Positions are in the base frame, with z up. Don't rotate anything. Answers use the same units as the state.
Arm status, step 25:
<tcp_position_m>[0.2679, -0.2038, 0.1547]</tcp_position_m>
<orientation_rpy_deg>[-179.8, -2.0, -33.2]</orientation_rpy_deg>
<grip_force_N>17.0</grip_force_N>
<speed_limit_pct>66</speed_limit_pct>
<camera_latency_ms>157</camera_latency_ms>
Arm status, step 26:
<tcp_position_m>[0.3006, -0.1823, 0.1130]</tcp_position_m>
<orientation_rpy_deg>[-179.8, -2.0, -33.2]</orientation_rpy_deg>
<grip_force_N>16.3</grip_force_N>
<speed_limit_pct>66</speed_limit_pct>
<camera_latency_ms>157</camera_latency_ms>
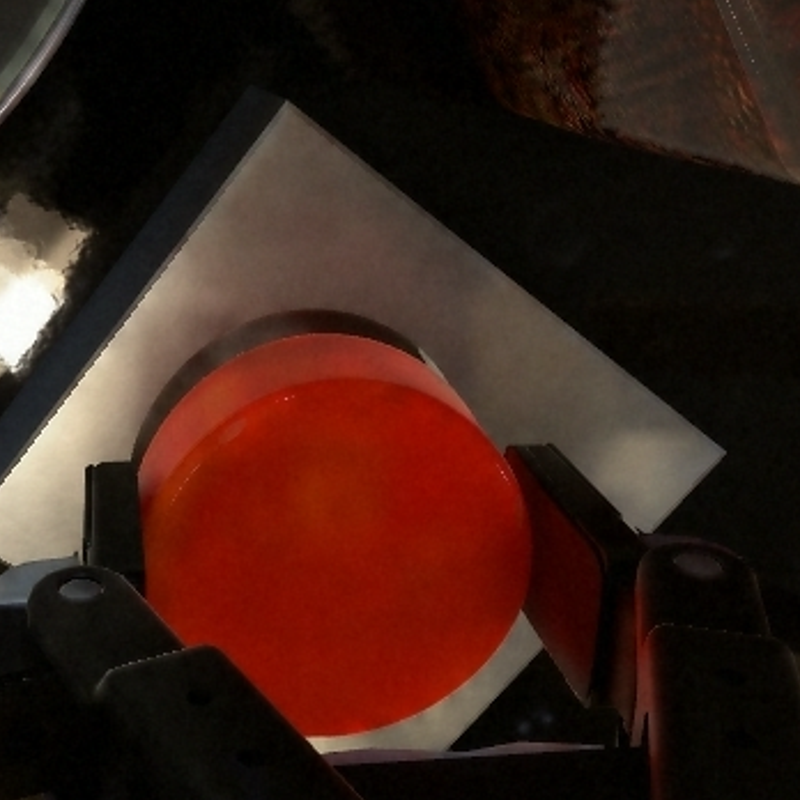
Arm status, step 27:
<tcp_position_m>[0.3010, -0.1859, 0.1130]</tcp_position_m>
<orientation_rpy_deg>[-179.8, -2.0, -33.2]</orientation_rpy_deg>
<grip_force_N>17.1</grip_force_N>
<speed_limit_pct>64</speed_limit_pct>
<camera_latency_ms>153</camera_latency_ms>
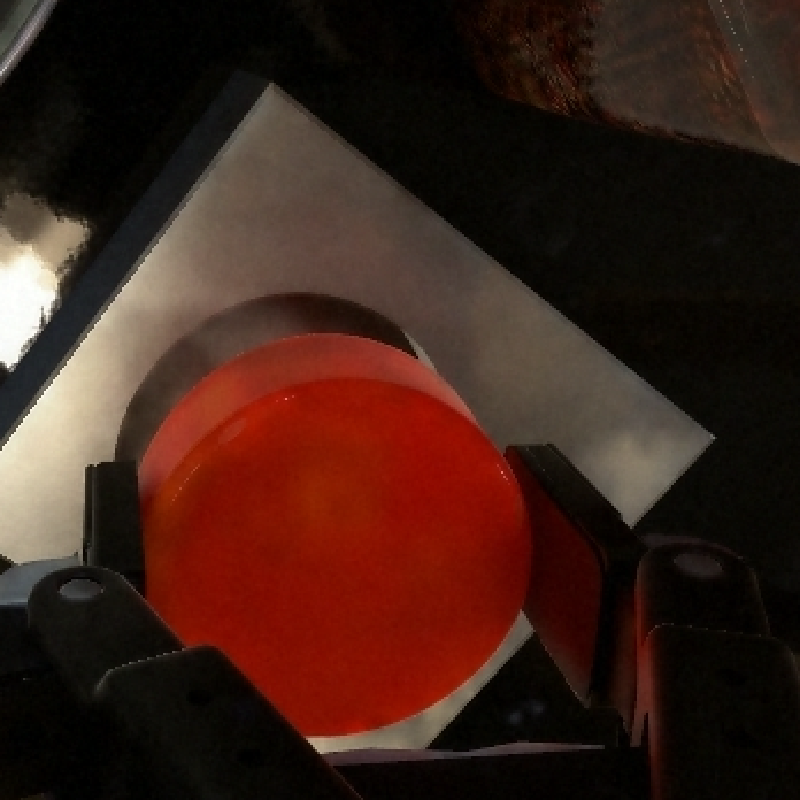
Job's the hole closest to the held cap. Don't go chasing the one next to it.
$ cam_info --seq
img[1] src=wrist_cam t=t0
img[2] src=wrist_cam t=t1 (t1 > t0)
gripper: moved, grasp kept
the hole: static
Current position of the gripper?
[0.3010, -0.1859, 0.1130]
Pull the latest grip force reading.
17.1 N
